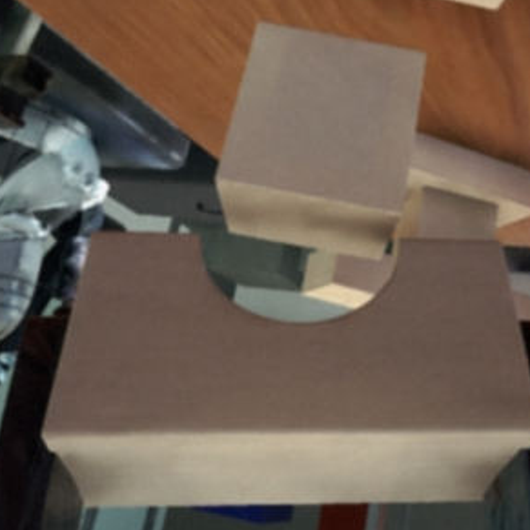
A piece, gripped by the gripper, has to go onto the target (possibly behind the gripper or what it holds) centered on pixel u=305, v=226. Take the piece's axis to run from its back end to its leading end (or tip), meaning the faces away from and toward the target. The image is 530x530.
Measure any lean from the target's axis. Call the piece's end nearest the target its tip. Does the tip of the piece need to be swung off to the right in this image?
Yes.
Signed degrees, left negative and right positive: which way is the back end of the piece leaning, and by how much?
+10°
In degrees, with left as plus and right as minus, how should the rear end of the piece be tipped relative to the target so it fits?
+10°
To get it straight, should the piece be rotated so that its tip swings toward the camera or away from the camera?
Toward the camera
